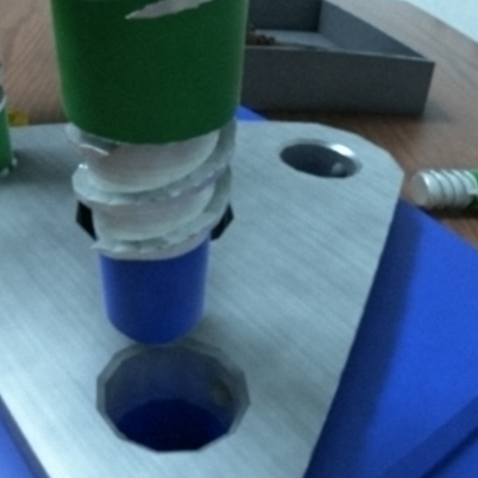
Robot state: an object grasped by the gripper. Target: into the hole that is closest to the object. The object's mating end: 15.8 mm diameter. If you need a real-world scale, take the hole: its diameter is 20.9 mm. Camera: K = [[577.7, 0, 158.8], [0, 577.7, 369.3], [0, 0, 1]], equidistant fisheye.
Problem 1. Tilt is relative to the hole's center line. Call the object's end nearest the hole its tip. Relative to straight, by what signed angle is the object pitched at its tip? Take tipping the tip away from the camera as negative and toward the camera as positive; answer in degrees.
-8°
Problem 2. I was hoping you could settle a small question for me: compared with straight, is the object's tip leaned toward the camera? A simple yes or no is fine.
No
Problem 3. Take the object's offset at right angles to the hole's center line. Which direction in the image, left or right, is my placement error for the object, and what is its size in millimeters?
Left, 3.0 mm
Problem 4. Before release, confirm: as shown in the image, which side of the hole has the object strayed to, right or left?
Left
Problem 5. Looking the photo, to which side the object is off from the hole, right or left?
Left
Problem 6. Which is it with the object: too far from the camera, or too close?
Too far from the camera, 12.3 mm.
